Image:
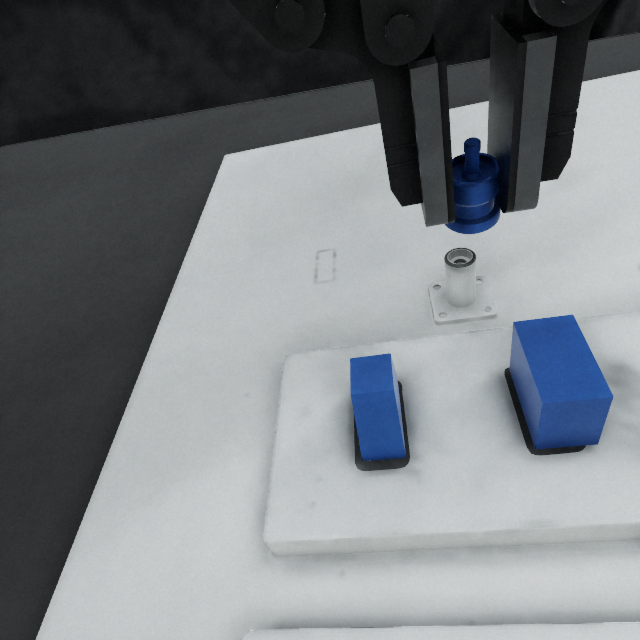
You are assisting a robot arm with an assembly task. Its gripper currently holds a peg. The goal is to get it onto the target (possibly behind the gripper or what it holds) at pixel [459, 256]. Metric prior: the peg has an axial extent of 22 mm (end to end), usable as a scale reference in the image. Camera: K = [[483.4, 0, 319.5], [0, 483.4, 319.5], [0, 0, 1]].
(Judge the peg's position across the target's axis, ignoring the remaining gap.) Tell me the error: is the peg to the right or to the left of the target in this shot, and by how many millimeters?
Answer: To the right, 3 millimeters
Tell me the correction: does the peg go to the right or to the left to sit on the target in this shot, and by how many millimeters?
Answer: To the left, 3 millimeters
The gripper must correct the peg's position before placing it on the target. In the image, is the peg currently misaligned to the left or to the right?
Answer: To the right
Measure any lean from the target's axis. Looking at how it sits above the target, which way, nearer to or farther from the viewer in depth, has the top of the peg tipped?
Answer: Toward the viewer
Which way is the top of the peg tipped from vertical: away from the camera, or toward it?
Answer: toward
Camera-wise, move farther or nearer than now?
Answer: Nearer
